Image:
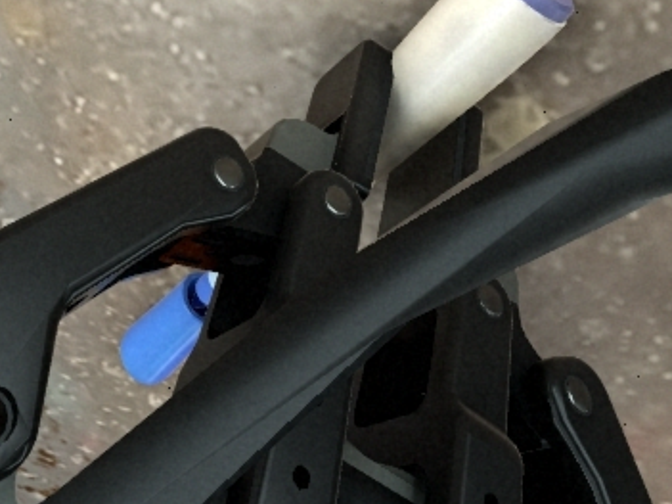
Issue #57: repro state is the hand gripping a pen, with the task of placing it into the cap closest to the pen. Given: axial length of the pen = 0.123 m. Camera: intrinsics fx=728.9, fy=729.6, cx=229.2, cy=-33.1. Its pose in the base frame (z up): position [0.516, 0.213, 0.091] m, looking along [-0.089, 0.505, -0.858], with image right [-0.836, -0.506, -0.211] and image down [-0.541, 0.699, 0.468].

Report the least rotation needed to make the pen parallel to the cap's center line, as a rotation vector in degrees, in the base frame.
[-3, 0, 2]
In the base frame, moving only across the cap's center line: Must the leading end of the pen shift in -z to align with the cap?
yes
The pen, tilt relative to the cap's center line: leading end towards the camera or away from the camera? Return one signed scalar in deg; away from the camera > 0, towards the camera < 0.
-4
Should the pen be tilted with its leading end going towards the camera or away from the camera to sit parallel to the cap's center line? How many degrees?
away, 4°
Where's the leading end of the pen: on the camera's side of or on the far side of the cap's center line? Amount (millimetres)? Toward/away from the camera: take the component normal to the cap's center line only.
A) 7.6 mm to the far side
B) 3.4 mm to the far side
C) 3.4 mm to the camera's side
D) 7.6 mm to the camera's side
D
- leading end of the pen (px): [194, 305]
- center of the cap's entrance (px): [205, 297]
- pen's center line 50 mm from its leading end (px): [306, 197]
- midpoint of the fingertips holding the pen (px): [399, 92]
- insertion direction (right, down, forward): [-0.51, 0.70, 0.51]
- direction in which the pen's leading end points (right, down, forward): [-0.54, 0.71, 0.45]
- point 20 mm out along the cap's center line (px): [242, 260]
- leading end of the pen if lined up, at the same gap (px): [211, 291]
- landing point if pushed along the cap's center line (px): [187, 311]
